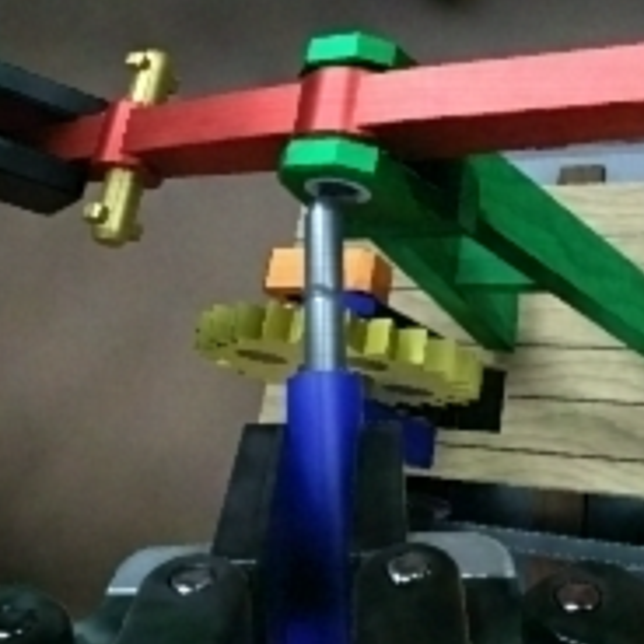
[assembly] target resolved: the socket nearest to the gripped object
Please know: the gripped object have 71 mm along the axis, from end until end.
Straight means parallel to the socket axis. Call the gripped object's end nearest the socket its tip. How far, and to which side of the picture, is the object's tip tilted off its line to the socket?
10° to the left
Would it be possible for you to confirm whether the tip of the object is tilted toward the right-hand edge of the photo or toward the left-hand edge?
It is tilted toward the left-hand edge.
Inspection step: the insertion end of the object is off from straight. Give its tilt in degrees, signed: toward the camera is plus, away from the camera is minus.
-5°
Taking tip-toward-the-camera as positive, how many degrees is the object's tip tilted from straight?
-5 degrees
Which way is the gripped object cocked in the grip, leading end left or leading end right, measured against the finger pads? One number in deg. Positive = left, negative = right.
0
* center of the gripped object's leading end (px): (323, 199)
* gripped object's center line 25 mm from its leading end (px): (324, 340)
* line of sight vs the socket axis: 70 degrees
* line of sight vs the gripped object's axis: 66 degrees
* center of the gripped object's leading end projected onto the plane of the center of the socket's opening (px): (325, 191)
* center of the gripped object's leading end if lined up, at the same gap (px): (336, 198)
